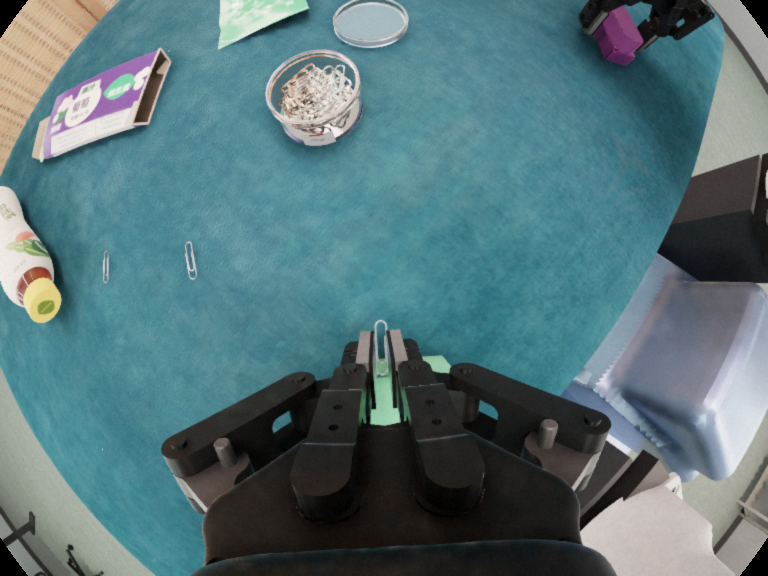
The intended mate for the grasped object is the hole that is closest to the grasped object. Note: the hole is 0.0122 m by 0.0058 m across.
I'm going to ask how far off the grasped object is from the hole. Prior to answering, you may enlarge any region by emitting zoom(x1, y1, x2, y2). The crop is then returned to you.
zoom(330, 290, 430, 390)
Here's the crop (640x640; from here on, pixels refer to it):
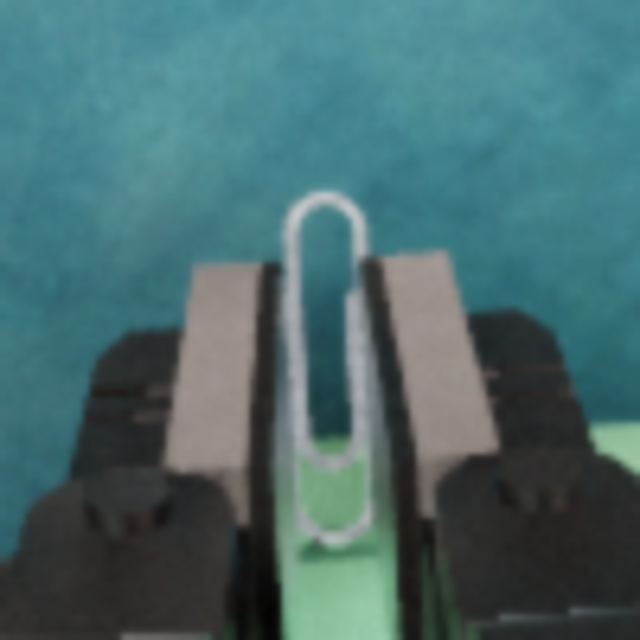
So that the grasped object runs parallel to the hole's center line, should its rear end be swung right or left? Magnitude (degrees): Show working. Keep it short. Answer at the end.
Leading end at (337, 543)
20 mm back along its center line: (323, 294)
If it were straight, that would be at (326, 296)
The difference has a component of 3.4 px left
At about 12.85 px/mm, that's 3.4 / 12.85 = 0.3 mm
Its rear end leans asin(0.3 / 20) = 1° that way, so its leading end points right
Answer: right, 1°
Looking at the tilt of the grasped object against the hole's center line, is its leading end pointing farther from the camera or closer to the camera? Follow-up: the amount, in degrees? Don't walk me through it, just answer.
closer, 4°
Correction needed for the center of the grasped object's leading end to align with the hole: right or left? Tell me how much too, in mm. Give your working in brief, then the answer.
Leading end at (337, 543), hole at (357, 534)
Gap along the axis ≈ 1.9 mm
Pushed straight in, it lands at (338, 565)
Its miss has a component of 20.3 px left
Scale that way ≈ 12.31 px/mm
Offset = 20.3 / 12.31 = 1.6 mm
Answer: right, 1.6 mm
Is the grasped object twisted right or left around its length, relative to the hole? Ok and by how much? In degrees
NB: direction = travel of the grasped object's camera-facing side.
Can't tell exactly from this view: probably between 3° left and 29° right. I'd look again from closer, or from another side.
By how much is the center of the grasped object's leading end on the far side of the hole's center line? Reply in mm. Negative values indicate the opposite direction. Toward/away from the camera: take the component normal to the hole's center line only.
-8.5
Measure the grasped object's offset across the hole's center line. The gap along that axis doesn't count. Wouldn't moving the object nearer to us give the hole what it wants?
No
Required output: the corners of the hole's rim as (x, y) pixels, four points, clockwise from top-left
(285, 527), (428, 521), (431, 541), (282, 547)
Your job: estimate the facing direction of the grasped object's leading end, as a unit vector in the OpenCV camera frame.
[0.06, 1.00, -0.05]
